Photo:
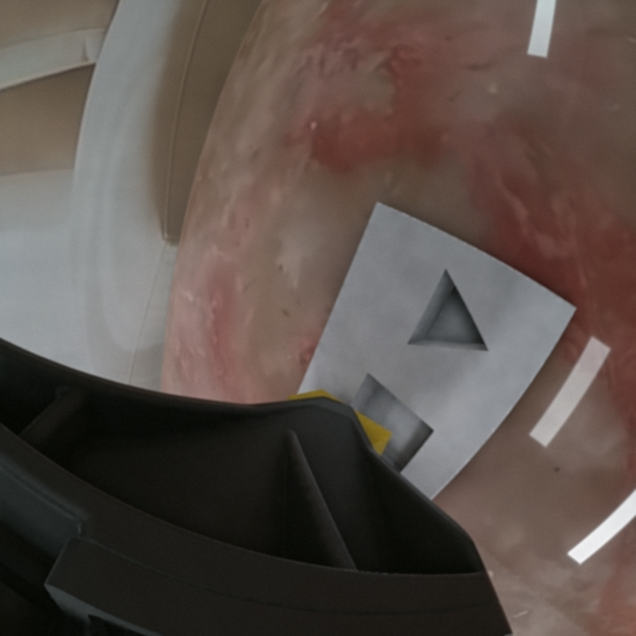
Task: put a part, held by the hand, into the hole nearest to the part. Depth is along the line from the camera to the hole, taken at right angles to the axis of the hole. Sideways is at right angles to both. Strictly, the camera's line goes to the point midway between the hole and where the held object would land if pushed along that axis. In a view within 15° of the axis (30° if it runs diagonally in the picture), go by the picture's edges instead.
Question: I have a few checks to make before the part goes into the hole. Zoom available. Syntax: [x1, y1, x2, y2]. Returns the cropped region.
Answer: [220, 300, 460, 540]
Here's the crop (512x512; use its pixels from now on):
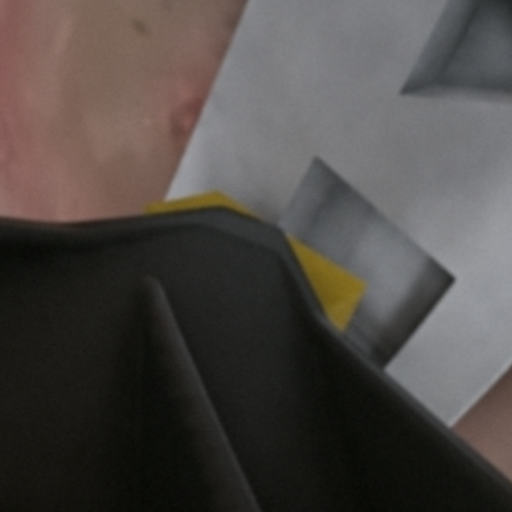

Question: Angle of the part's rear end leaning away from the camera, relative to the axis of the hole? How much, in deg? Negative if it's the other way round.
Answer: -11

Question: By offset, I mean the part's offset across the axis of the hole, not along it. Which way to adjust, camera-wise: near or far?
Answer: Near.

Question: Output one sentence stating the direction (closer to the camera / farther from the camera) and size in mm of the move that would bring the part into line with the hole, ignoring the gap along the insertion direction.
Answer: Move it 8.8 mm closer to the camera.

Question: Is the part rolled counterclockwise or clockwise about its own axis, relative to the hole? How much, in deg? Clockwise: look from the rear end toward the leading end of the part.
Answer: 10° counterclockwise

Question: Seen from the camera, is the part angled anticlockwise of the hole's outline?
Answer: Yes

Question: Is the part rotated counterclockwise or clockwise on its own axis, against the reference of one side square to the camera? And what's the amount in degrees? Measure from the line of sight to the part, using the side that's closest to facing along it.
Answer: 33° counterclockwise

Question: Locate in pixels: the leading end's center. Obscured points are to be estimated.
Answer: [254, 310]

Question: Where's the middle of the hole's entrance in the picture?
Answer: [339, 281]

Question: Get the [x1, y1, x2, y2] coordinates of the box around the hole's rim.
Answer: [245, 154, 457, 398]

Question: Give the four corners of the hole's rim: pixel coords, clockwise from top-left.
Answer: [315, 154], [457, 278], [359, 398], [245, 280]

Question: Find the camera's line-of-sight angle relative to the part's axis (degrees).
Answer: 37

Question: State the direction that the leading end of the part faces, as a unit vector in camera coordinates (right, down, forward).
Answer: [0.59, 0.06, 0.80]

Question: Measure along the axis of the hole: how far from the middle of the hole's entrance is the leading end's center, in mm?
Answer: 13.4 mm

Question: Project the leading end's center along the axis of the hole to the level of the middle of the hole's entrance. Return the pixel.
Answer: [302, 287]

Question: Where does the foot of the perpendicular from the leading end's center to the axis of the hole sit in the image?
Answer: [292, 306]
